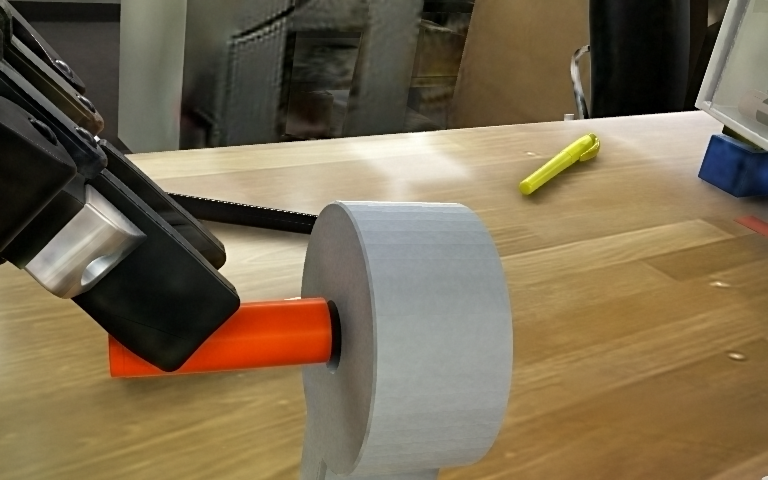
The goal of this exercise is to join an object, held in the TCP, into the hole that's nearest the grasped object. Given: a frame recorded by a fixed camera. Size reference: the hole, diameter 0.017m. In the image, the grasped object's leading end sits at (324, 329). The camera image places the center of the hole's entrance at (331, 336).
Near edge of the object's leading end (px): (332, 329)
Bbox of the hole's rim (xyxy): [321, 300, 341, 373]
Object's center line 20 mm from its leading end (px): (235, 336)
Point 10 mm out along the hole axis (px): (289, 338)
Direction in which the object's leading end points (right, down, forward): [0.96, -0.04, 0.28]
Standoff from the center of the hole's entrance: 0.36 cm
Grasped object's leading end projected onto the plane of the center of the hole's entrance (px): (340, 329)

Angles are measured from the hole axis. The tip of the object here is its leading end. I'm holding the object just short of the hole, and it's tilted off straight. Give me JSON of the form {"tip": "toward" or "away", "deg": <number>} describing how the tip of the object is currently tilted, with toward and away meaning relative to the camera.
{"tip": "toward", "deg": 3.1}

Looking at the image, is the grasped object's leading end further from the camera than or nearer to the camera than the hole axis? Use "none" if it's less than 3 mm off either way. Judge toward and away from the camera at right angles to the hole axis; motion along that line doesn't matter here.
Nearer

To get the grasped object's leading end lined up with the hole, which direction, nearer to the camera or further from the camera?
Further

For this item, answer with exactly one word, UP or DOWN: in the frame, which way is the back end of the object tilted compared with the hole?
DOWN

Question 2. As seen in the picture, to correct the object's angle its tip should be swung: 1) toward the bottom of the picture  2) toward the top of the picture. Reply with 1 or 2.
1
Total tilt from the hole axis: 4.0 degrees
